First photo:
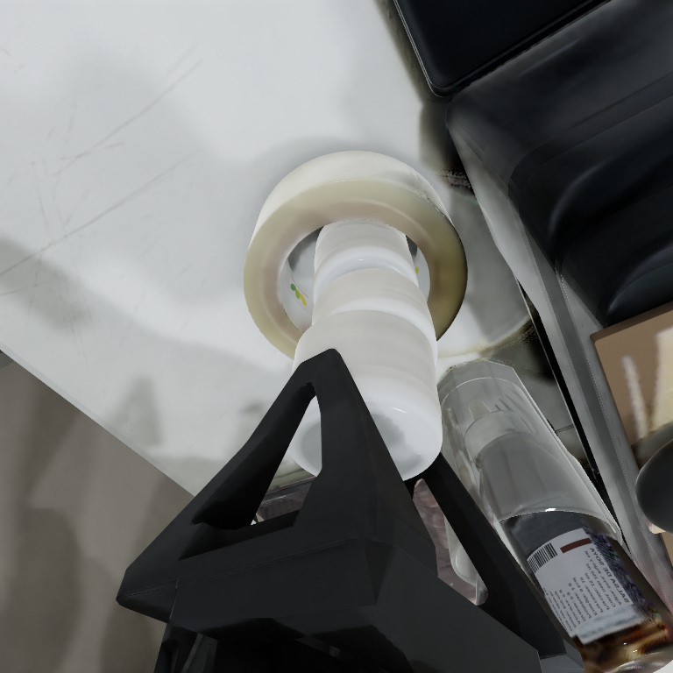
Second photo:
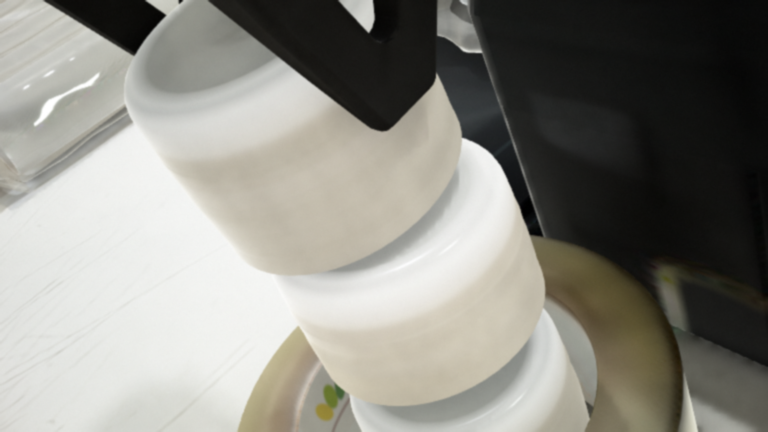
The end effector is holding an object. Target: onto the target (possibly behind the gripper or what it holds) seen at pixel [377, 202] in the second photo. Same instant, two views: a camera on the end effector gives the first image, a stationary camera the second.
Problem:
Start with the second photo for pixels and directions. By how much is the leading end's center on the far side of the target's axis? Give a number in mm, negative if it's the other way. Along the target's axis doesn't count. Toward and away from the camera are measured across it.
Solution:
6.9

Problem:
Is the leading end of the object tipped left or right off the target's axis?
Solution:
right

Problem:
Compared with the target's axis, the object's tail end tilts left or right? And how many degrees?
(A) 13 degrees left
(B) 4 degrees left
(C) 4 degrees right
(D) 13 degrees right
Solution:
B

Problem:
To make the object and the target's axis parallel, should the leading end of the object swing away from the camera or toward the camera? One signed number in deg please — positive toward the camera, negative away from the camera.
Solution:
6

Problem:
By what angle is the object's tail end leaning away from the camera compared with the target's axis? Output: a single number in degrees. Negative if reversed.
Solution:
-6

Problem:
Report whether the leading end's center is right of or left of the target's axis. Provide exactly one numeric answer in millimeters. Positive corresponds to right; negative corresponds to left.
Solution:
-4.4

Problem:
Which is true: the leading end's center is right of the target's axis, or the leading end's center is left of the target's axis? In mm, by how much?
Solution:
left, 4.4 mm
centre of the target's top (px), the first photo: [374, 364]
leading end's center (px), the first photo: [363, 362]
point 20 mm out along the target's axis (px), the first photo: [378, 399]
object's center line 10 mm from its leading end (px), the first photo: [363, 381]
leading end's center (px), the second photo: [339, 173]
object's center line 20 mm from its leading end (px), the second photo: [294, 100]
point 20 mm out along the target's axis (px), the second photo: [339, 123]
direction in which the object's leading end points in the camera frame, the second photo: [0.39, 0.66, 0.64]
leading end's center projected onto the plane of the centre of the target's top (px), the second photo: [351, 196]
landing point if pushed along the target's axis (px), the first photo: [362, 352]

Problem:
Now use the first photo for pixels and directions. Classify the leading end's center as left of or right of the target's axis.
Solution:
left

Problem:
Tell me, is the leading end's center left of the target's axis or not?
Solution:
yes
